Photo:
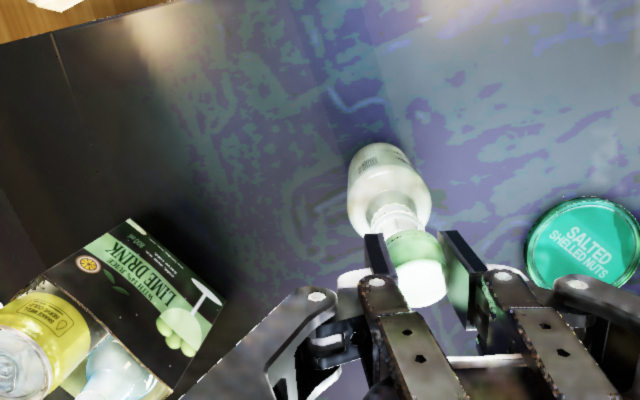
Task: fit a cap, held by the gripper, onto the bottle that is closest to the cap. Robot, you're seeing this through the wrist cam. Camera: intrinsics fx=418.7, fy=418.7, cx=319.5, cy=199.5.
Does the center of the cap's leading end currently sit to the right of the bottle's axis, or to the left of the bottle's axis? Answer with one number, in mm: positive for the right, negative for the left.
3
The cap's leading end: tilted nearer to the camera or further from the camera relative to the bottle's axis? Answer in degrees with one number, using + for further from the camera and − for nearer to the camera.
-15
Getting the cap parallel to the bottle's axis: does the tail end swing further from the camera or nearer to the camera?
Nearer
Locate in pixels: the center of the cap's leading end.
(409, 254)
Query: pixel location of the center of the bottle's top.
(401, 251)
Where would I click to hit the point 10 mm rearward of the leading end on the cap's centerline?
(414, 269)
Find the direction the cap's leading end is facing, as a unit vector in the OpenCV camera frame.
[0.00, -0.50, 0.87]
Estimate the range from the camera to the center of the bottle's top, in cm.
18.1 cm
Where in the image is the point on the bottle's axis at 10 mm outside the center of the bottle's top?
(404, 261)
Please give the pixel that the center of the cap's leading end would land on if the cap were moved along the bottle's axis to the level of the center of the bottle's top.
(408, 250)
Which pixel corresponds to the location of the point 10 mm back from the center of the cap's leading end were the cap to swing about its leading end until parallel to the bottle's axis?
(412, 264)
